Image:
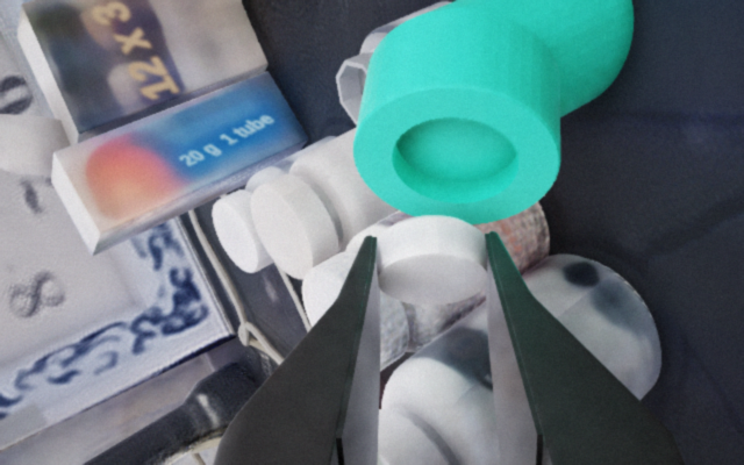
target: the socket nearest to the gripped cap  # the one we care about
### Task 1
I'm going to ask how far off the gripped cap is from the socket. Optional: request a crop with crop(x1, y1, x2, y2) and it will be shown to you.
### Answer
crop(340, 70, 580, 310)
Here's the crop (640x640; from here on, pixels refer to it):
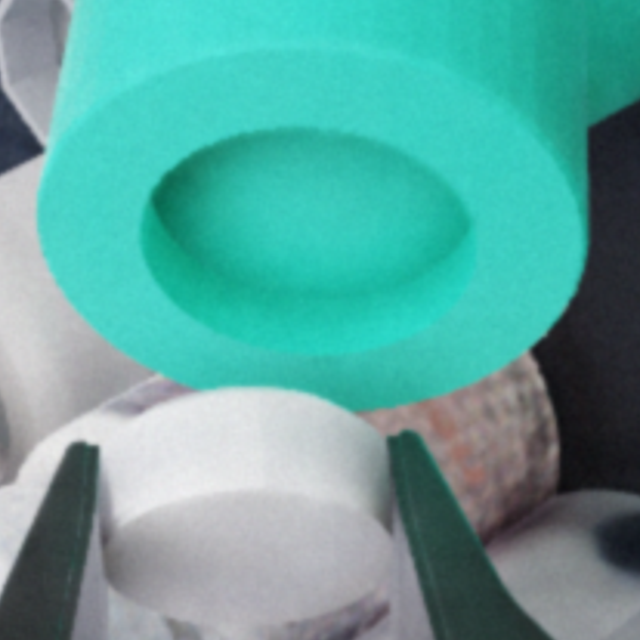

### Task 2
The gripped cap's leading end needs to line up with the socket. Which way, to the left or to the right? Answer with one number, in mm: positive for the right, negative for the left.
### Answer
4

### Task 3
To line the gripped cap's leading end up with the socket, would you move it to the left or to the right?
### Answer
Right

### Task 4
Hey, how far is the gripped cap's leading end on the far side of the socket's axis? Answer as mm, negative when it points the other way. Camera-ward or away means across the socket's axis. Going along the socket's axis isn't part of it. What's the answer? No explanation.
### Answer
16

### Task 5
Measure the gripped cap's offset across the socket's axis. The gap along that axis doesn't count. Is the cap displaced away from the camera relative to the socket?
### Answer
Yes

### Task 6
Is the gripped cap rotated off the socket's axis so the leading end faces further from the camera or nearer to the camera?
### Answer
Nearer

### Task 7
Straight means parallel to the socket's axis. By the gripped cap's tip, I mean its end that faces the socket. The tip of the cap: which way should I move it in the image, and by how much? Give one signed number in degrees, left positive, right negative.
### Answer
-7.6°

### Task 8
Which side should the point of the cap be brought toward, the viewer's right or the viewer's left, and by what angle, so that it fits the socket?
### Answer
The viewer's right, 7.6°
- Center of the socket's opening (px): (306, 247)
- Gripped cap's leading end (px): (241, 456)
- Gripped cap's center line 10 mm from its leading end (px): (246, 553)
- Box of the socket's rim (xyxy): [139, 128, 476, 354]
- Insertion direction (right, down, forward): [0.13, -0.80, 0.59]
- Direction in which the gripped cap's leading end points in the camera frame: [0.00, -0.86, 0.51]

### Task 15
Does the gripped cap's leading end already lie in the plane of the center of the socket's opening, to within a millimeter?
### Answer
No
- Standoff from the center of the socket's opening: 11 mm
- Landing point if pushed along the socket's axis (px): (252, 359)
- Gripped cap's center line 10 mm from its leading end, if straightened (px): (231, 547)
